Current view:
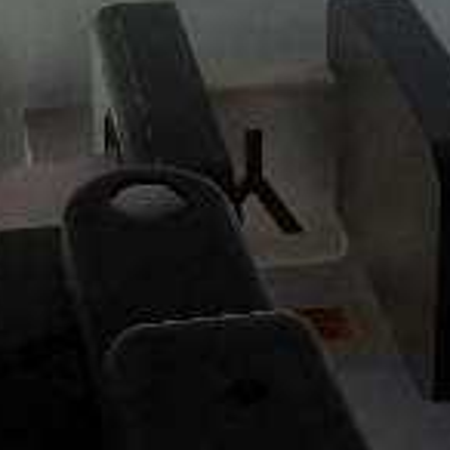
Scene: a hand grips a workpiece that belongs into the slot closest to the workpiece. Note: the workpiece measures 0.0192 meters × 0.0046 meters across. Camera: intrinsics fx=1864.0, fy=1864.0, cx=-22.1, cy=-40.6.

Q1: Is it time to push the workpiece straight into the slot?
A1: Not yet. Shift the workpiece 2.7 mm toward the camera. Then push it straight in.
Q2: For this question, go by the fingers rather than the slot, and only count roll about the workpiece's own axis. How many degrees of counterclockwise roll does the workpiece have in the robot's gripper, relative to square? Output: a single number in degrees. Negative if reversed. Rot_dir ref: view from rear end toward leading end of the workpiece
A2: 0.5
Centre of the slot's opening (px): (242,329)
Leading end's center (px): (244,259)
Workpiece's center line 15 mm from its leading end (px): (246,119)
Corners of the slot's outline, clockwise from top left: (132,321), (341,306), (355,337), (139,353)
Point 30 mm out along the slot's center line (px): (237,38)
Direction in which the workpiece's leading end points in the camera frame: [0.04, 0.93, 0.36]
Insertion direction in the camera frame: [0.06, 0.94, 0.33]
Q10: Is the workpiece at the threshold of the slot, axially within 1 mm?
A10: No
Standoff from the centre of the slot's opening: 6.0 mm
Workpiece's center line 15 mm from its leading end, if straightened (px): (242,117)
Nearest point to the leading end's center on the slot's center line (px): (241,273)
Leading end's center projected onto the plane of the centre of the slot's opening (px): (245,315)
